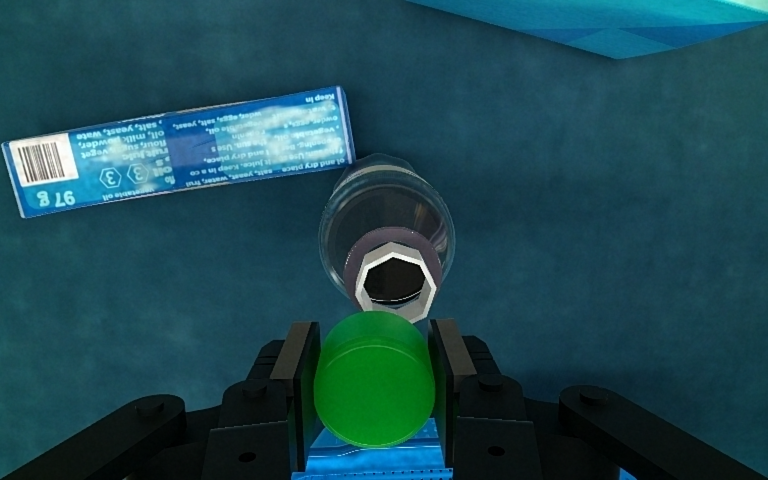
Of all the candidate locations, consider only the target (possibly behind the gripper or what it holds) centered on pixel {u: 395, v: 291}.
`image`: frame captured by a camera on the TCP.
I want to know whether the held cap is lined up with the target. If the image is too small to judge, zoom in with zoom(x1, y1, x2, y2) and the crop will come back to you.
zoom(320, 220, 580, 480)
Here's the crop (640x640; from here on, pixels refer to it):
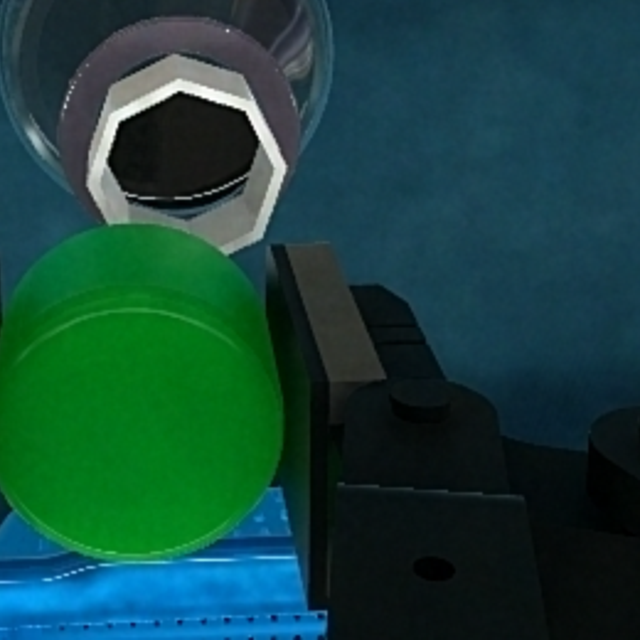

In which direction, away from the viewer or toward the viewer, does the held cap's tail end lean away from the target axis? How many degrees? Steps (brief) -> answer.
If it were straight, the held cap would be seen about 23° from end-on
It's seen about 26° from end-on
Its tail end leans 26 - 23 = 3° away from the viewer, so its leading end points toward the viewer
Answer: away, 3 degrees

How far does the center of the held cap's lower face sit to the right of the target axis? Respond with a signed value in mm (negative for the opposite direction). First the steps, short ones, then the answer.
Leading end at [135, 350], target at [186, 176]
Gap along the axis ≈ 22.1 mm
Pushed straight on, it lands at [132, 280]
Its miss has a component of 64.2 px to the left
Scale that way ≈ 7.85 px/mm
Offset = 64.2 / 7.85 = 8.2 mm
Answer: -8.2

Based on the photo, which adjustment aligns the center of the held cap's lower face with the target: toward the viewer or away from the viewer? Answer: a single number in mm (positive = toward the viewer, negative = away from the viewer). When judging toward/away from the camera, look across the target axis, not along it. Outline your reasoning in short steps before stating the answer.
Leading end at [135, 350], target at [186, 176]
Gap along the axis ≈ 22.1 mm
Pushed straight on, it lands at [132, 280]
Its miss has a component of 97.7 px away from the viewer
Scale that way ≈ 7.5 px/mm
Offset = 97.7 / 7.5 = 13.0 mm
Answer: 13.0
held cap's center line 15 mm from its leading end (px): [134, 415]
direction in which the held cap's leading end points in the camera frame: [-0.01, -0.24, 0.97]
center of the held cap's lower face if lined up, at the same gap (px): [196, 233]
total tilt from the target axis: 3 degrees
